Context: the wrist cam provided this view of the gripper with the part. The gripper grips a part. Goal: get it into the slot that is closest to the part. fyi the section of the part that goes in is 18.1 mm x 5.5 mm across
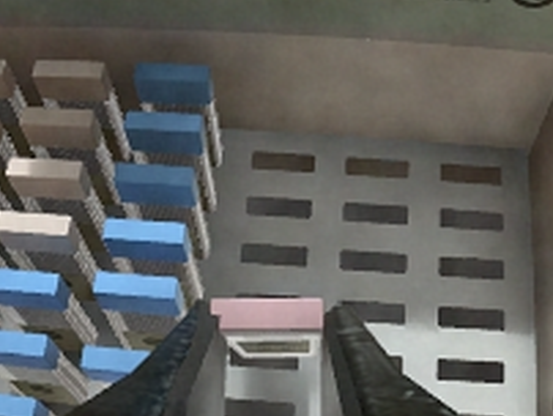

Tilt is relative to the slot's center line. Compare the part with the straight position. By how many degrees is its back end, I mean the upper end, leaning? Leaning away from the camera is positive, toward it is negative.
-13°

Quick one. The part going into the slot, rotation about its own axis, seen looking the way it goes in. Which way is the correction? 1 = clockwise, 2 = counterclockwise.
1

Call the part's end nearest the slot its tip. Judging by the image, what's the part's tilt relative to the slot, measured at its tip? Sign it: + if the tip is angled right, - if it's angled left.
2°

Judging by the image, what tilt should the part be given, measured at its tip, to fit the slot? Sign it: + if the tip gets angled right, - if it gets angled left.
-2°

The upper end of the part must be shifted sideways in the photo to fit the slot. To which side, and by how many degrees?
Right, 2°

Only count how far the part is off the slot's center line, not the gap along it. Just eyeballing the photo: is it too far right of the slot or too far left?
It's too far right.
